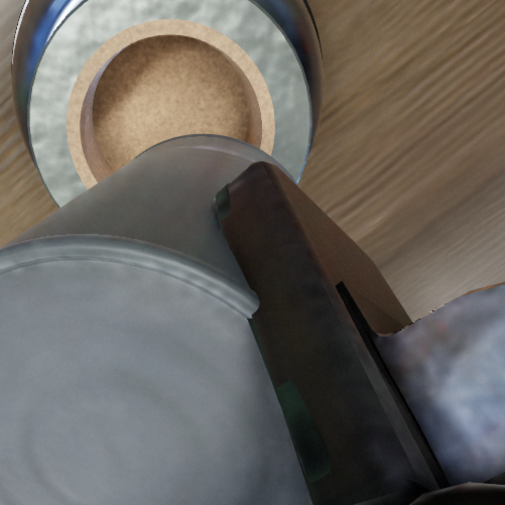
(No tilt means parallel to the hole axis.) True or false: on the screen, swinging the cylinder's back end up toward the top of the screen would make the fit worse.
True

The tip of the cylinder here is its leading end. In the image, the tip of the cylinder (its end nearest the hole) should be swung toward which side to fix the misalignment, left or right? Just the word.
left

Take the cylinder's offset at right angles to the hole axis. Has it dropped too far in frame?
Yes

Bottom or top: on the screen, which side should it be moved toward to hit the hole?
top

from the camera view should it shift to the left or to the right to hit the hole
to the left

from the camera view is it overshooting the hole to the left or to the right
to the right

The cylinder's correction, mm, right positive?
-6 mm
